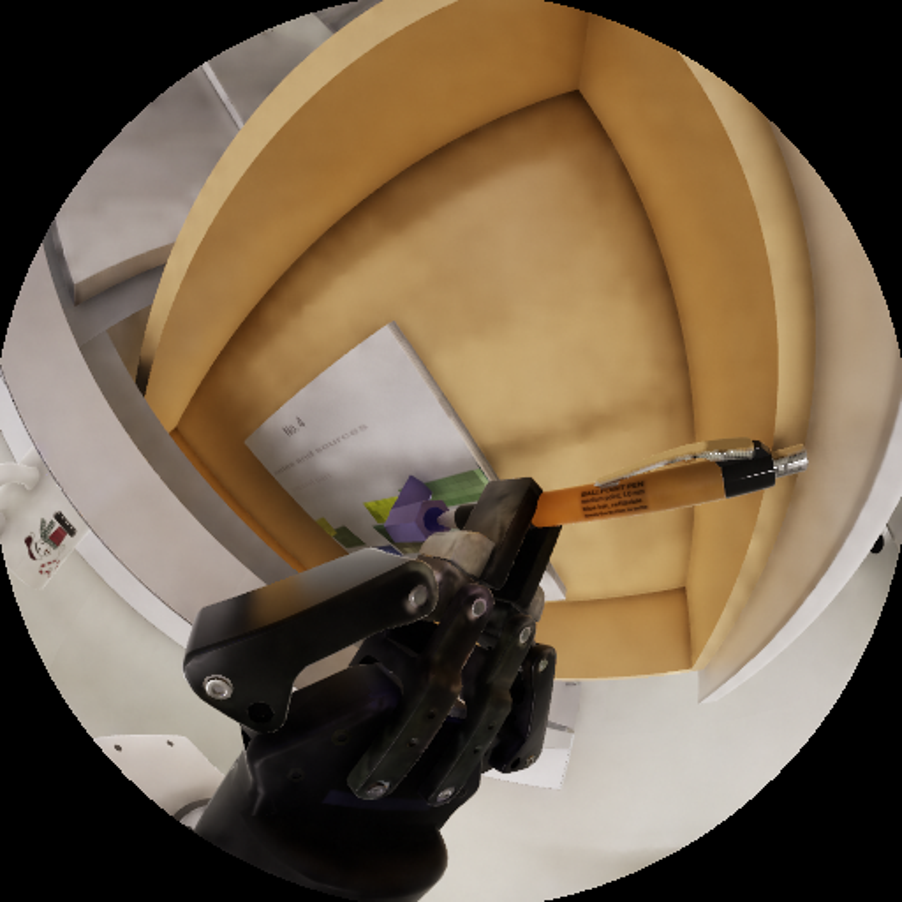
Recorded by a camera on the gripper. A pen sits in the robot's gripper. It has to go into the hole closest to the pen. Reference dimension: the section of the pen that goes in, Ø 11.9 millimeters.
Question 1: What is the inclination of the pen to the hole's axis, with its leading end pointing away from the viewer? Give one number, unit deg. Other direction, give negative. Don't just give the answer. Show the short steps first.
Leading end at [439, 520]
50 mm back along its center line: [528, 511]
If it were straight, that would be at [515, 507]
The difference has a component of 12.9 px away from the viewer
At about 2.05 px/mm, that's 12.9 / 2.05 = 6.3 mm
Its tail end leans asin(6.3 / 50) = 7° that way, so its leading end points toward the viewer
=> -7

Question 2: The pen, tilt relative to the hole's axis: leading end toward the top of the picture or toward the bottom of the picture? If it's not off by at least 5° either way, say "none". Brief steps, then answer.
Leading end at [439, 520]
50 mm back along its center line: [528, 511]
If it were straight, that would be at [515, 507]
The difference has a component of 5.8 px toward the bottom of the picture
At about 2.93 px/mm, that's 5.8 / 2.93 = 2.0 mm
Its tail end leans asin(2.0 / 50) = 2° that way, so its leading end points toward the top of the picture
=> none

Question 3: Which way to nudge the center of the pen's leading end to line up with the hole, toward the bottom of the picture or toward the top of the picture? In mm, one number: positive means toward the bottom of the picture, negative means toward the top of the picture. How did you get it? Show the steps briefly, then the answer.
Leading end at [439, 520], hole at [435, 520]
Gap along the axis ≈ 9.1 mm
Pushed straight in, it lands at [430, 521]
Its miss has a component of 0.8 px toward the bottom of the picture
Scale that way ≈ 2.05 px/mm
Offset = 0.8 / 2.05 = 0.4 mm
=> -0.4

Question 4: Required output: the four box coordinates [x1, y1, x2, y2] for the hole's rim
[423, 507, 446, 533]

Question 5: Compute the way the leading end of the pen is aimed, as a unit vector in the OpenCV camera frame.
[-0.64, 0.22, 0.74]
